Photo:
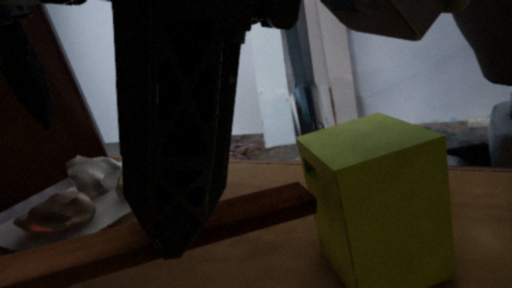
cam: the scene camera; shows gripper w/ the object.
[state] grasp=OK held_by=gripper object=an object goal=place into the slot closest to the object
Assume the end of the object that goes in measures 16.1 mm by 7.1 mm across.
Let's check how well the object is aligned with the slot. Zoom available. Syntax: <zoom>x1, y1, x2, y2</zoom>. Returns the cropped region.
<zoom>170, 50, 370, 250</zoom>
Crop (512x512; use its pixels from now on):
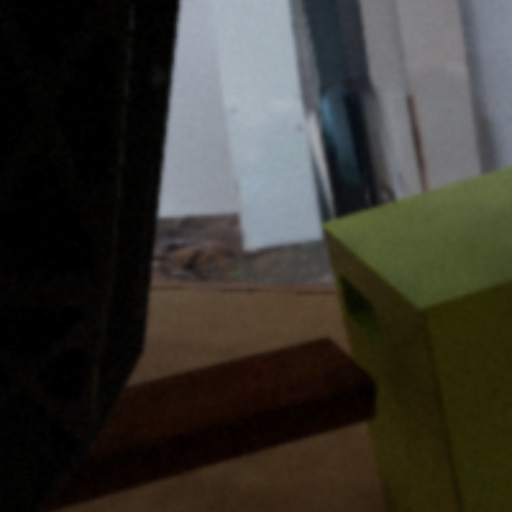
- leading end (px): [350, 375]
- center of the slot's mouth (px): [359, 309]
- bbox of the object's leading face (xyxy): [326, 334, 377, 420]
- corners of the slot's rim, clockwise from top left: [338, 271], [373, 305], [383, 352], [347, 313]
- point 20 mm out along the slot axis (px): [243, 346]
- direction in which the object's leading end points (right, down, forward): [0.93, -0.19, 0.33]
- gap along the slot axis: 5.0 mm
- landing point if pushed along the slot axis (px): [379, 366]
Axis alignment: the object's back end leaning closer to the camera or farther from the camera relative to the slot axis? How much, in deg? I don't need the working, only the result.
closer, 14.1°
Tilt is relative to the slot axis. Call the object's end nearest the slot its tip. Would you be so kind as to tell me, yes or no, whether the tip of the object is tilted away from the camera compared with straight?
Yes
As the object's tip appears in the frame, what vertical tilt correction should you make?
Tip tilted up
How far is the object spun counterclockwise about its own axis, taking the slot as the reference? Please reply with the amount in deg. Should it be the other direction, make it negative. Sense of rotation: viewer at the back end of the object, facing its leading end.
-7.2
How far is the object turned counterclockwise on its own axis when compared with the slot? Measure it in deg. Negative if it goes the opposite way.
-7.2
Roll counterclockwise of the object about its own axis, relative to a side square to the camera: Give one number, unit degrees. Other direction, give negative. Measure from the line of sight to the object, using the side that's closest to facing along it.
-35.8
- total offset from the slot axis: 9.6 mm
